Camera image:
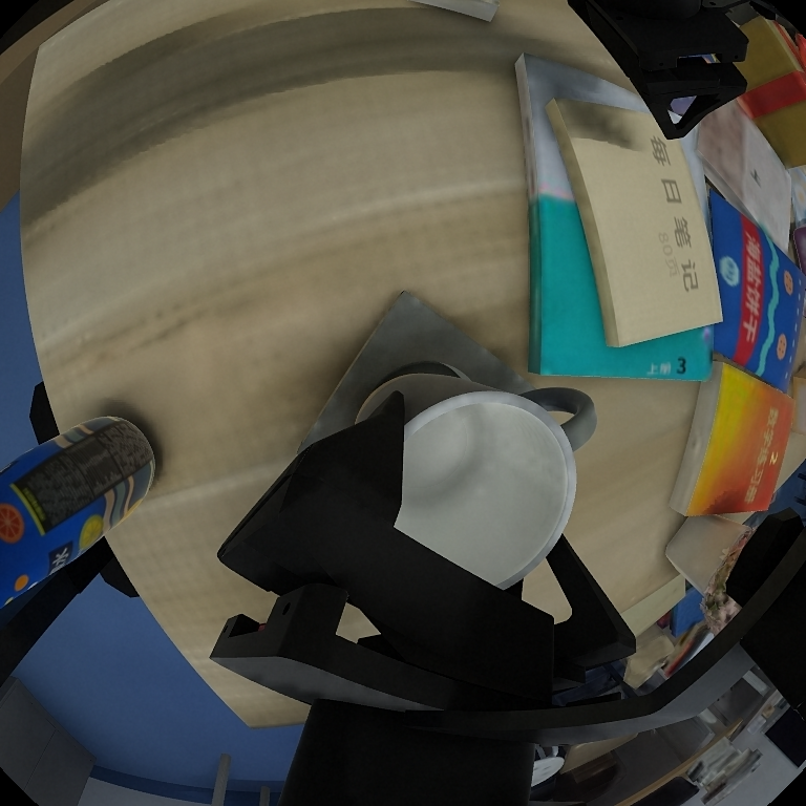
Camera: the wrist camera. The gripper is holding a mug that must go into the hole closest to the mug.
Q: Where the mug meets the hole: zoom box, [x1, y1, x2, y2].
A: [280, 330, 540, 590]
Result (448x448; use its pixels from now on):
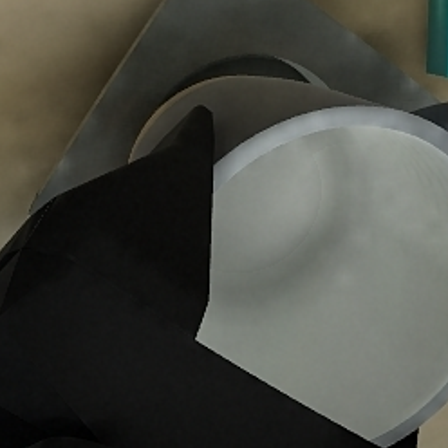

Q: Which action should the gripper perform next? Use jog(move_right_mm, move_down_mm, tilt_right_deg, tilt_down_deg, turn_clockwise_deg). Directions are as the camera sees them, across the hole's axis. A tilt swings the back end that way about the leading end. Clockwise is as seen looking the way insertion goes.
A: jog(6.9, -4.2, -1, 1, 0)

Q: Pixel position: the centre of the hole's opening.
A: (249, 166)

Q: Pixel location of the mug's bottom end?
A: (232, 183)

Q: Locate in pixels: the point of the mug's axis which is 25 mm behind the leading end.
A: (248, 203)

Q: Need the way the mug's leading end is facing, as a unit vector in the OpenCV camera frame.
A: [-0.16, -0.16, 0.97]

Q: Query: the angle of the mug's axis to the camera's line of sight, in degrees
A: 18

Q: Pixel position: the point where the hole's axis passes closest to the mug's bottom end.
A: (252, 171)

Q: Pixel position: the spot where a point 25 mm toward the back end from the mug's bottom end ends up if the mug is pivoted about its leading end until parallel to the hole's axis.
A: (247, 204)

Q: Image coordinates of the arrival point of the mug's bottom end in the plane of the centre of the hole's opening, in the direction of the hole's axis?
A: (229, 179)
